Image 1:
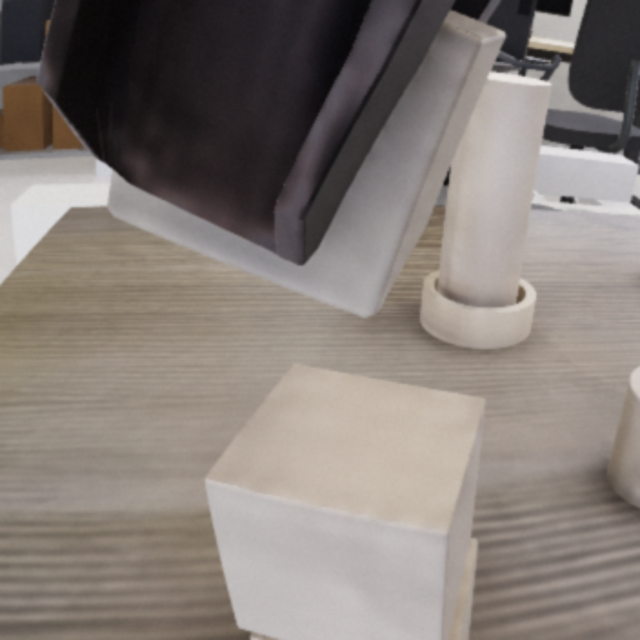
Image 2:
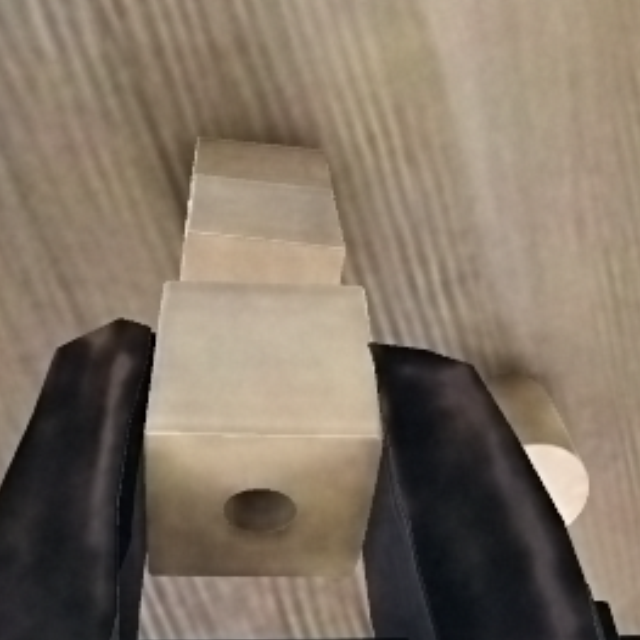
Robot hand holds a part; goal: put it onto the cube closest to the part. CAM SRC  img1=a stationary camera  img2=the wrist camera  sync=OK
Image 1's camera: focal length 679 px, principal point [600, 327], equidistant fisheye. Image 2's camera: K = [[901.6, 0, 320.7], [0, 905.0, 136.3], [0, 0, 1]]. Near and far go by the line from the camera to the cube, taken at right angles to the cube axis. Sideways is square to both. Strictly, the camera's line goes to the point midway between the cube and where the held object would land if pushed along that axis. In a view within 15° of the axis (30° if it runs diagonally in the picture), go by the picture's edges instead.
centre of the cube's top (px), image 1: [356, 434]
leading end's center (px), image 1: [279, 221]
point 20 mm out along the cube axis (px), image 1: [359, 290]
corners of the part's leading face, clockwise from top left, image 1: [97, 214], [221, 150], [425, 229], [372, 326]
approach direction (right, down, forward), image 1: [-0.19, 0.89, 0.42]
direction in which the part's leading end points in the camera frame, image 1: [-0.42, 0.83, 0.37]
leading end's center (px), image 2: [258, 351]
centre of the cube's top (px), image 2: [256, 313]
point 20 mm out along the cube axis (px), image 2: [258, 377]
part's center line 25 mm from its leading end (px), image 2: [257, 495]
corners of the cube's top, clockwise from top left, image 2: [185, 231], [347, 248], [322, 389], [169, 376]
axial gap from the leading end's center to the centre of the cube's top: 27.4 mm
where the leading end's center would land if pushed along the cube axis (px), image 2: [256, 266]
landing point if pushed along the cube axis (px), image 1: [284, 425]
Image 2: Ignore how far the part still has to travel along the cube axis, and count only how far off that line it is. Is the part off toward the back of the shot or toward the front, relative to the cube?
Toward the front
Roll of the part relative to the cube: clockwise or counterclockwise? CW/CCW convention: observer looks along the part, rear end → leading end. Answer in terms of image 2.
counterclockwise
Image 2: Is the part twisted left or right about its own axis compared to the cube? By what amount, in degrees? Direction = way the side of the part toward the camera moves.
left, 4°
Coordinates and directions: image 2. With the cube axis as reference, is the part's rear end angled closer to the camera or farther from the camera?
farther
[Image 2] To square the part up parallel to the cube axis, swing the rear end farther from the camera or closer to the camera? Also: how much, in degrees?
closer, 14°
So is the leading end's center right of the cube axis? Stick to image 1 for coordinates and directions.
no
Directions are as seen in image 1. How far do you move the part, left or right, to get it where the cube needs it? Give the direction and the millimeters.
9.5 mm right
